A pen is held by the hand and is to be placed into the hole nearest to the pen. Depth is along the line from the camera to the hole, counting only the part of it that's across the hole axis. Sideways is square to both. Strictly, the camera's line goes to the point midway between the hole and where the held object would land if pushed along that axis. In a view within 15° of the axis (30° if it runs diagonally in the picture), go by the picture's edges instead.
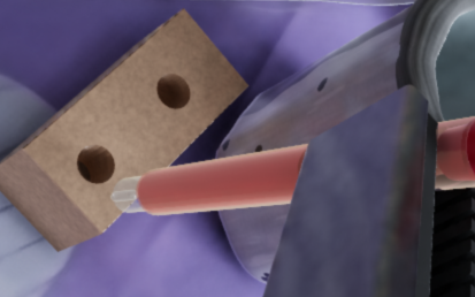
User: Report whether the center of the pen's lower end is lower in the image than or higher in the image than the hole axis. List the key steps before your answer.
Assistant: Leading end at [113, 197], hole at [96, 164]
Gap along the axis ≈ 2.5 mm
Pushed straight in, it lands at [109, 198]
Its miss has a component of 37.0 px toward the bottom of the picture
Scale that way ≈ 4.17 px/mm
Offset = 37.0 / 4.17 = 8.9 mm
Answer: Lower
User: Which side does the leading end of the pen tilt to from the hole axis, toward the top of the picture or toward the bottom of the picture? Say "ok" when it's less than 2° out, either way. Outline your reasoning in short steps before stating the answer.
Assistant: Leading end at [113, 197]
50 mm back along its center line: [229, 182]
If it were straight, that would be at [214, 149]
The difference has a component of 36.4 px toward the bottom of the picture
At about 5.05 px/mm, that's 36.4 / 5.05 = 7.2 mm
Its rear end leans asin(7.2 / 50) = 8° that way, so its leading end points toward the top of the picture
Answer: Up
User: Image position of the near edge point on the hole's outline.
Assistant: [79, 172]
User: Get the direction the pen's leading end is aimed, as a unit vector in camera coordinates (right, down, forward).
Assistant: [-0.63, 0.10, 0.77]
